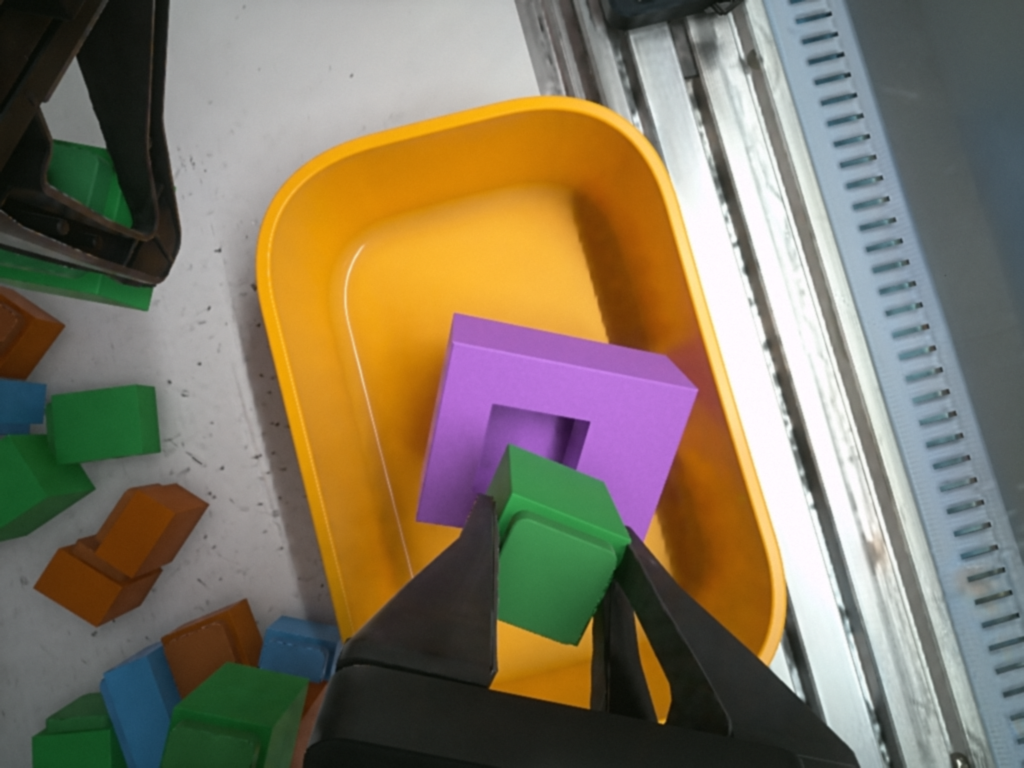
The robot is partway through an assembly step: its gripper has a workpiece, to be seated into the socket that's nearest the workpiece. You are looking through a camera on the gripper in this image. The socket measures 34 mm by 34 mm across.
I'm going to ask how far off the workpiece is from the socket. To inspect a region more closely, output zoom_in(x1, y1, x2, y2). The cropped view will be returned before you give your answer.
zoom_in(350, 360, 670, 680)
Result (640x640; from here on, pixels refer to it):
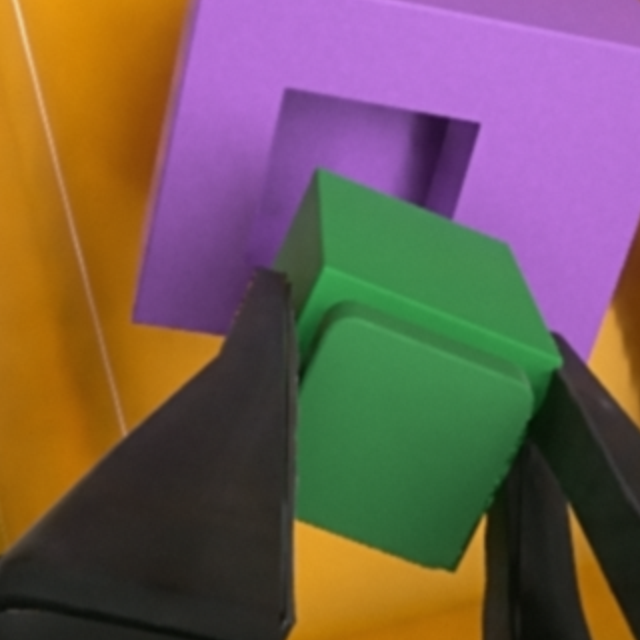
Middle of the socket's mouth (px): (360, 194)
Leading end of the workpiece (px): (371, 296)
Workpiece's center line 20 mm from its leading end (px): (380, 356)
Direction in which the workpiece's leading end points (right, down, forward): [-0.03, -0.22, 0.98]
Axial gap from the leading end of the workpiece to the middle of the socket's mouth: 26.8 mm
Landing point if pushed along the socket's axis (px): (354, 210)

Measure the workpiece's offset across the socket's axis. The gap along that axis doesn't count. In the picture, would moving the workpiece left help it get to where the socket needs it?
No

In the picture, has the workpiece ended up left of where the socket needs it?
Yes

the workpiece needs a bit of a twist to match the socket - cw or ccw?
ccw

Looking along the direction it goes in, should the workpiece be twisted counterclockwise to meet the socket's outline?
Yes.

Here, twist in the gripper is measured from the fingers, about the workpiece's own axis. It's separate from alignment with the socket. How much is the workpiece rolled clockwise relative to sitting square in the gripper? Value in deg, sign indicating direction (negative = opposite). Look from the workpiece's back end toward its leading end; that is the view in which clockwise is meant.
9

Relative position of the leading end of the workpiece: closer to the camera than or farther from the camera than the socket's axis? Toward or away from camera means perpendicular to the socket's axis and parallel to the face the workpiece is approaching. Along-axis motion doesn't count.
Farther

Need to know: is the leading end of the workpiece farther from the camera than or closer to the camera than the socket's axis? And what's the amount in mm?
2.8 mm farther

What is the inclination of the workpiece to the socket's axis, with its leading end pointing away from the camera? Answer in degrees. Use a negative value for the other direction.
9
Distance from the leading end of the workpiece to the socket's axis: 3.2 mm
